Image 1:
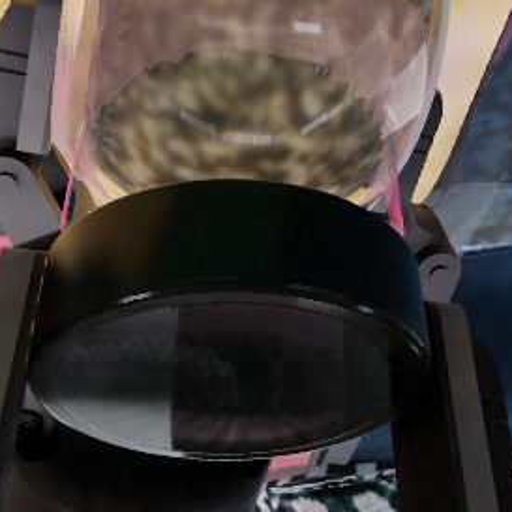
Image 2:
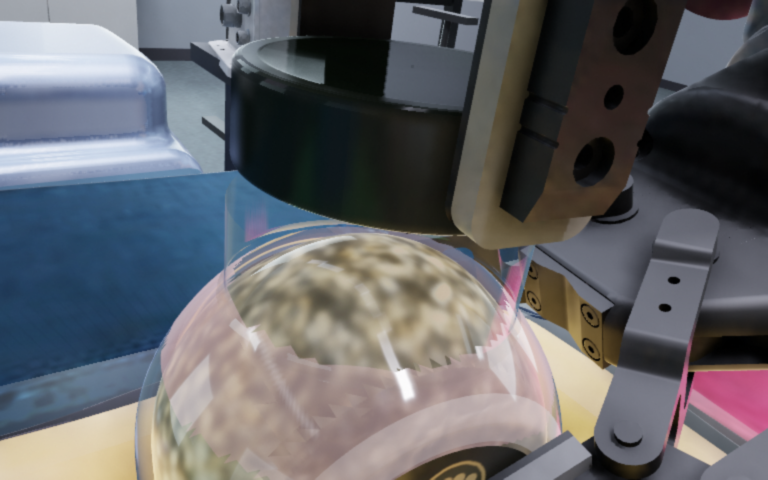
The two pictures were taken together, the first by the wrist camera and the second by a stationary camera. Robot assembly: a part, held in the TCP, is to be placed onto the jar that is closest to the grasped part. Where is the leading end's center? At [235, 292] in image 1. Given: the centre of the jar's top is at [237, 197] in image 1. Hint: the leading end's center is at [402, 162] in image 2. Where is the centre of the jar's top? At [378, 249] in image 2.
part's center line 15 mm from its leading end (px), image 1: [233, 371]
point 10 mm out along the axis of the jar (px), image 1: [235, 242]
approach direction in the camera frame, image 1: [-0.04, -0.78, 0.62]
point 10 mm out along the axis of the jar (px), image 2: [385, 204]
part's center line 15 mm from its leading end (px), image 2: [413, 84]
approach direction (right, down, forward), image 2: [-0.13, 0.89, 0.44]
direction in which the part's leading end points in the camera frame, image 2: [-0.12, 0.89, 0.44]
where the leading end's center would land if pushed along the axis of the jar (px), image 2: [390, 245]
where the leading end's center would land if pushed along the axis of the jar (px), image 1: [238, 208]
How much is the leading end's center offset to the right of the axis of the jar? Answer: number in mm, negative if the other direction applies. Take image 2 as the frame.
2.2
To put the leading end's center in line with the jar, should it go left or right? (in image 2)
left
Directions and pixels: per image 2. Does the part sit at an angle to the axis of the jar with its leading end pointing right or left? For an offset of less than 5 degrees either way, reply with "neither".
neither
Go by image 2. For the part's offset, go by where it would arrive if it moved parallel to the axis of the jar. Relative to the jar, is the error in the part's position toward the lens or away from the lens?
Away from the lens
